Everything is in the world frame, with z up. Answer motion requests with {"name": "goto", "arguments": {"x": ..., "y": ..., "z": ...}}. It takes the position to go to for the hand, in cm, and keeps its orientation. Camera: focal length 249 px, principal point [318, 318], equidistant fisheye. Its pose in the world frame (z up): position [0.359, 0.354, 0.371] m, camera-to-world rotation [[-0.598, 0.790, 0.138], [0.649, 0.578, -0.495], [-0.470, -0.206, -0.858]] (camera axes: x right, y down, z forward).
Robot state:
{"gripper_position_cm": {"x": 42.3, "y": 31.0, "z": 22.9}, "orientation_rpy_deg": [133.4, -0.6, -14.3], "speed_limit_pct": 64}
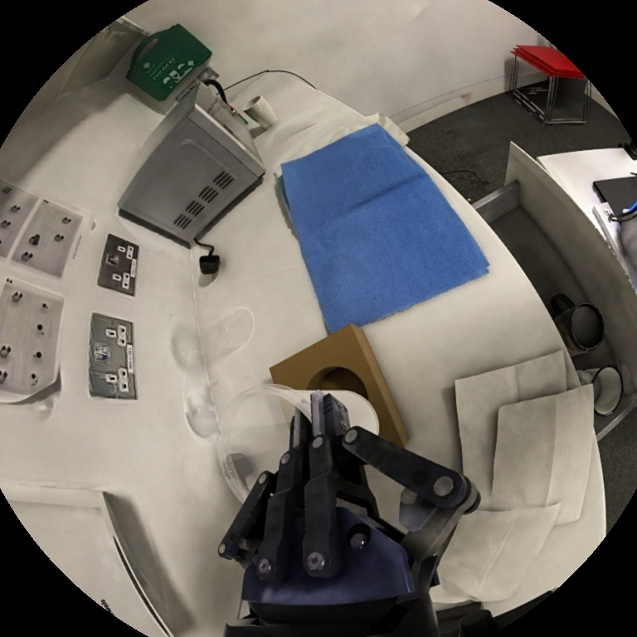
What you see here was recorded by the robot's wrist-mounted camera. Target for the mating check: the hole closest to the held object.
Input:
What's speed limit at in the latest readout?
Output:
64%
